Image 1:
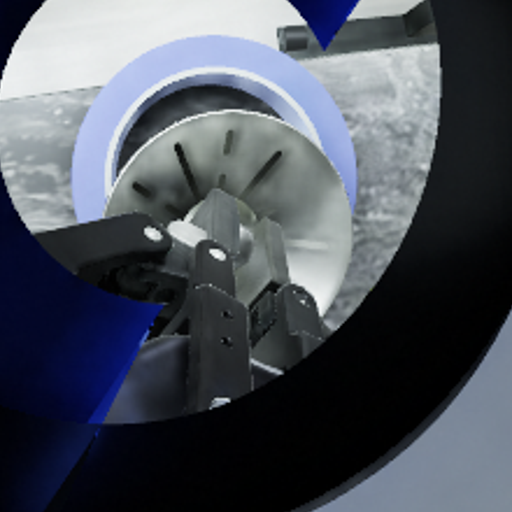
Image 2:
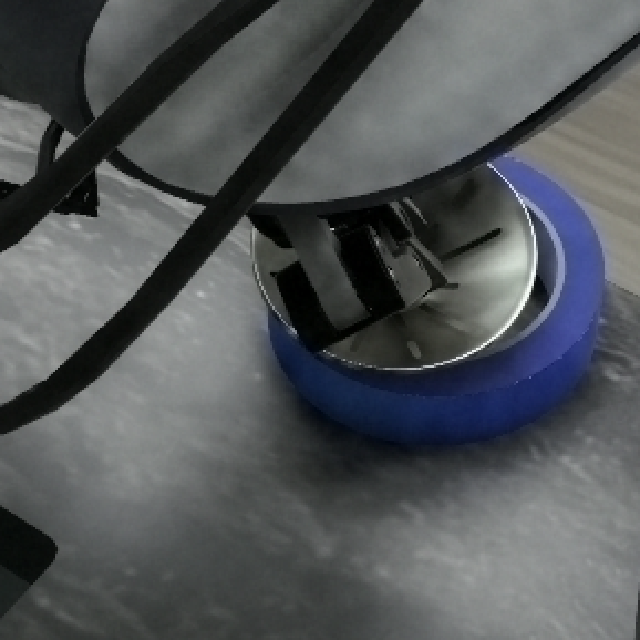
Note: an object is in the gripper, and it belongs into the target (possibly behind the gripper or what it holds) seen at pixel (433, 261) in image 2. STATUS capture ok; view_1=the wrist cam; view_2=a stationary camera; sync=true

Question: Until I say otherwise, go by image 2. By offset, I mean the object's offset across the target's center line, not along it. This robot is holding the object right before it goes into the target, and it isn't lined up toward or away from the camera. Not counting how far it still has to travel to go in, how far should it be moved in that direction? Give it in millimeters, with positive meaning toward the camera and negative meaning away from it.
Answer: -14.8 mm

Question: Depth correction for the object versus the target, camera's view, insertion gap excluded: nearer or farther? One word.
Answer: farther

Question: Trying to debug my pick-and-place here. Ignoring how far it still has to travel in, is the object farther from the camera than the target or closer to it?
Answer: Closer

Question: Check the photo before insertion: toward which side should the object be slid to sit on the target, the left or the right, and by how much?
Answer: The right, 13.1 mm

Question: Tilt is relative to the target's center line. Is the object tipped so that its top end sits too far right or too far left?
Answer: right

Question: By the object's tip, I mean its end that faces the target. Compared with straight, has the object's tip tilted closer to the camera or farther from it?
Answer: Farther from the camera.

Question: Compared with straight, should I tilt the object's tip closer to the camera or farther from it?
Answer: Closer to the camera.
